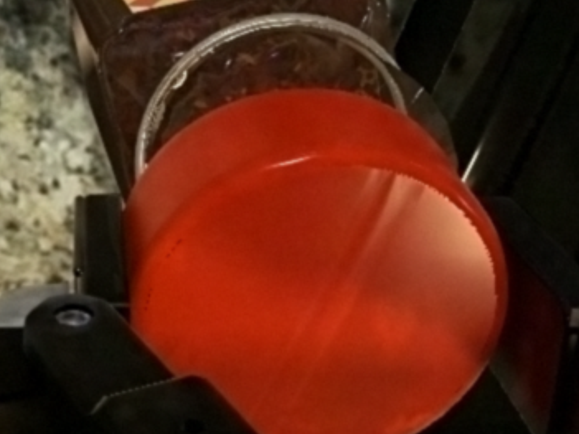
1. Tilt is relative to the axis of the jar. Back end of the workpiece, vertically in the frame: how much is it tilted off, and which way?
6°, down
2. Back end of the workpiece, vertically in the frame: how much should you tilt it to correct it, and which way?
6°, up
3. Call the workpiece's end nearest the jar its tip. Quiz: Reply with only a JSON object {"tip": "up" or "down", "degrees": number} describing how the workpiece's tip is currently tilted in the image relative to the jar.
{"tip": "up", "degrees": 6}
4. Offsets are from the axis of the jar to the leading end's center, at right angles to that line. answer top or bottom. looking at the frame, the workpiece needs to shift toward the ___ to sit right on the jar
top
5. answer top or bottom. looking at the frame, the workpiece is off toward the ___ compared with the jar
bottom
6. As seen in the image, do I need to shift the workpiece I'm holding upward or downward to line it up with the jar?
upward
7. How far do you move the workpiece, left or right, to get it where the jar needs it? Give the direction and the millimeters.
6 mm right
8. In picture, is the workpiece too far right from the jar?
No
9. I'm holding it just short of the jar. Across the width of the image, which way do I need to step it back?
To the right.
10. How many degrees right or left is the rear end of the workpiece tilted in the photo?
5° left.
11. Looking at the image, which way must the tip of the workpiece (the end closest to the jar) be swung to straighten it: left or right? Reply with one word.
left
